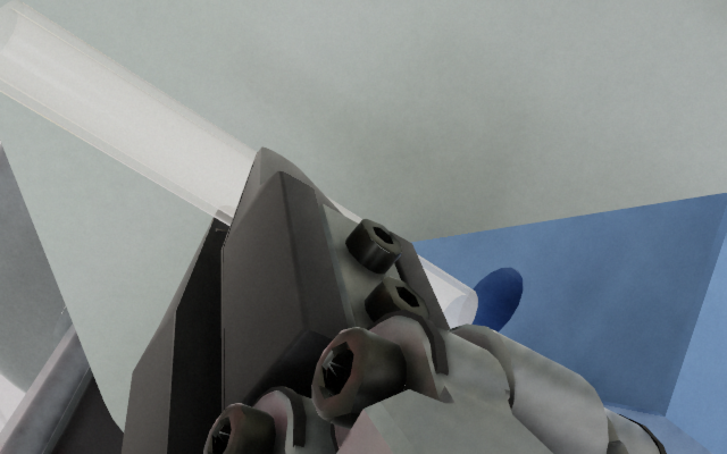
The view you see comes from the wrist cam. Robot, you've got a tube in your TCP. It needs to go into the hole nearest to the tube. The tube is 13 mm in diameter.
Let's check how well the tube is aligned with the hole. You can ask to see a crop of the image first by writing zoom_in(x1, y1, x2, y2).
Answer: zoom_in(320, 120, 610, 410)
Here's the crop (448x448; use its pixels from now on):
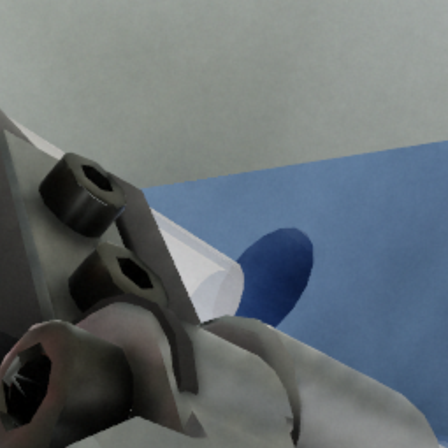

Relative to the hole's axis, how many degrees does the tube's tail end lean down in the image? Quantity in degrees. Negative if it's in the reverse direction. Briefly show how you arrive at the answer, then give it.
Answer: Leading end at (207, 306)
10 mm back along its center line: (144, 267)
If it were straight, that would be at (147, 263)
The difference has a component of 5.4 px down in the image
At about 8.37 px/mm, that's 5.4 / 8.37 = 0.6 mm
Its tail end leans asin(0.6 / 10) = 3° that way, so its leading end points up in the image
Answer: 3

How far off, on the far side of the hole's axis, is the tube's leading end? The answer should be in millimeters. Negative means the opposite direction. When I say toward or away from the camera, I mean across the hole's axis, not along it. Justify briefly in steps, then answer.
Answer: Leading end at (207, 306), hole at (260, 285)
Gap along the axis ≈ 7.0 mm
Pushed straight in, it lands at (247, 335)
Its miss has a component of 18.9 px towards the camera
Scale that way ≈ 4.34 px/mm
Offset = 18.9 / 4.34 = 4.4 mm
Answer: -4.4

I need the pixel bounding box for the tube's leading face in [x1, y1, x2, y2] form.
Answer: [173, 260, 243, 354]

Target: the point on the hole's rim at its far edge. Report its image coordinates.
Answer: (231, 265)

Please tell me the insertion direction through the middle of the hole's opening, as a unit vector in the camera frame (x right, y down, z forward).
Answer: [0.77, 0.56, 0.31]

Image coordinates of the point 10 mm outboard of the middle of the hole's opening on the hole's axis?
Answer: (205, 243)

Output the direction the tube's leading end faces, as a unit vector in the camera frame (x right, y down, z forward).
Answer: [0.81, 0.51, 0.30]

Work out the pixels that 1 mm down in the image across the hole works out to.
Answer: 7.7

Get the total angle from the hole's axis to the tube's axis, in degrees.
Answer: 4°
